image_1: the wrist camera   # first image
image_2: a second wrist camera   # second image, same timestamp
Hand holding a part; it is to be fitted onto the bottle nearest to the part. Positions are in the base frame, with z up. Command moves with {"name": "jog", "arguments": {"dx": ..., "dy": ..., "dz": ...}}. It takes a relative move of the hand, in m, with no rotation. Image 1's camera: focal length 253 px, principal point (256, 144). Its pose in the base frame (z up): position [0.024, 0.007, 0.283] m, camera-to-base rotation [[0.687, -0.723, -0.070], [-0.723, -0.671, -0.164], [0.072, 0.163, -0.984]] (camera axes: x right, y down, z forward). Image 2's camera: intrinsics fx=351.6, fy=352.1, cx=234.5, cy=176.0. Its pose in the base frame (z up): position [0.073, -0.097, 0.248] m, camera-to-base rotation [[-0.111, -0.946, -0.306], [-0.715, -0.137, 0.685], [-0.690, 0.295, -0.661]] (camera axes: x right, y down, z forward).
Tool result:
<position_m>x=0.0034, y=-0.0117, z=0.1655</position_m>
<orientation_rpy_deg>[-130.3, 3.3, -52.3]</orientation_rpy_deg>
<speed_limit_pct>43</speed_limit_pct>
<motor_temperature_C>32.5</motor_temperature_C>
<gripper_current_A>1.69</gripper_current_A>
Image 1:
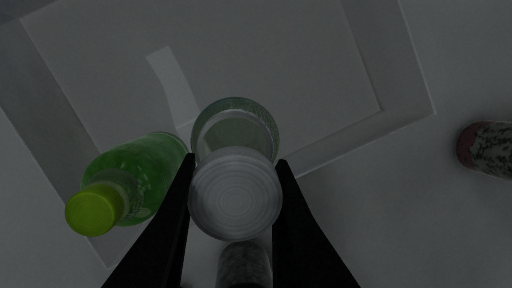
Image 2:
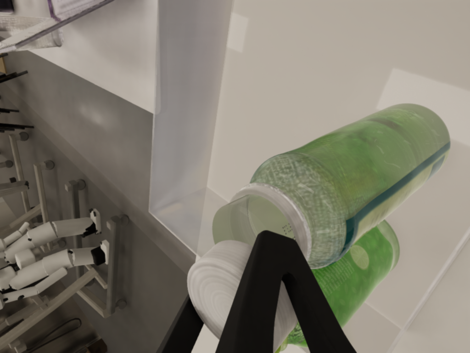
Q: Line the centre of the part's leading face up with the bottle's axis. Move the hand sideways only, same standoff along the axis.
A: {"name": "jog", "arguments": {"dx": 0.0105, "dy": 0.0097, "dz": 0.0000}}
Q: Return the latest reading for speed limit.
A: 43%
